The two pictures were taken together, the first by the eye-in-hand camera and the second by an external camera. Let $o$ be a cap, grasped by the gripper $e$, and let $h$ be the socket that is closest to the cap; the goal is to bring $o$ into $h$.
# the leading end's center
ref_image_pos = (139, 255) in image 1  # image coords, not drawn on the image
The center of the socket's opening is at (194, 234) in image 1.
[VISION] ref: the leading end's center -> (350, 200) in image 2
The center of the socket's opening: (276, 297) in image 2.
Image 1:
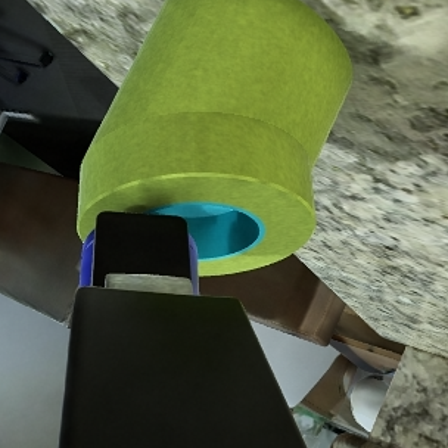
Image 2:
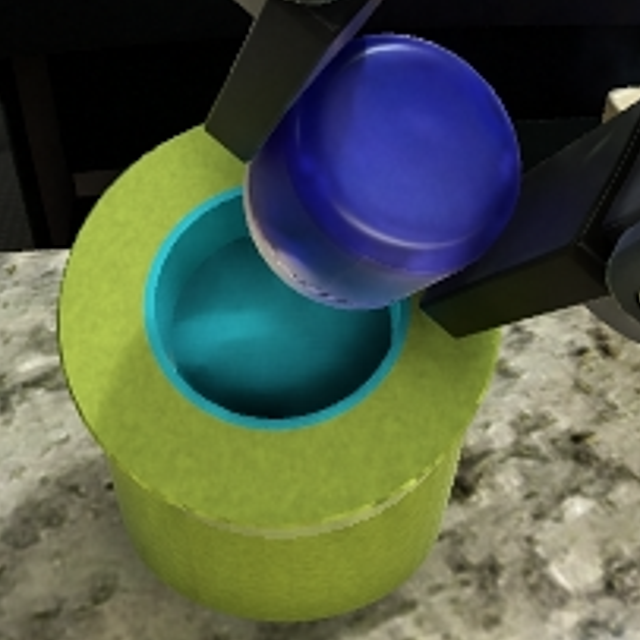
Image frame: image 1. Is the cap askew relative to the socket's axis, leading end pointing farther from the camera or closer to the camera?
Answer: Farther
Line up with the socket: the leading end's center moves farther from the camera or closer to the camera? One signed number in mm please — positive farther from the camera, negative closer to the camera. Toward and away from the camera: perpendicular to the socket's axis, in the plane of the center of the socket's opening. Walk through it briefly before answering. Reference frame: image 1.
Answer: Image 1: leading end at (139, 255), socket at (194, 234)
Image 2: leading end at (350, 200), socket at (276, 297)
Let g be the gap along the axis, d the offset away from image 1's camera, and s the offset to the right in image 1
s ≈ -14.9 mm
In image 1 it looks 5.3 mm out along the axis: 0.91 g + 0.42 d + 0.02 s = 5.3
In image 2 it looks 12.0 mm across the axis (right is positive): -0.81 d - 0.59 s = 12.0
Solving: g = 8.0 mm, d = -4.0 mm
Answer: 4.0
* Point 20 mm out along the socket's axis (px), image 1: (195, 303)
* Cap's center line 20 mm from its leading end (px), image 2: (406, 151)
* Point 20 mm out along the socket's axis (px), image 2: (268, 237)
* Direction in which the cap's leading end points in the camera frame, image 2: [-0.20, 0.29, 0.94]
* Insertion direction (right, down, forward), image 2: [0.10, 0.47, 0.88]
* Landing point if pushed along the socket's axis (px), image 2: (349, 226)
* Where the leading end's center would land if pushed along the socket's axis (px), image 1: (140, 228)
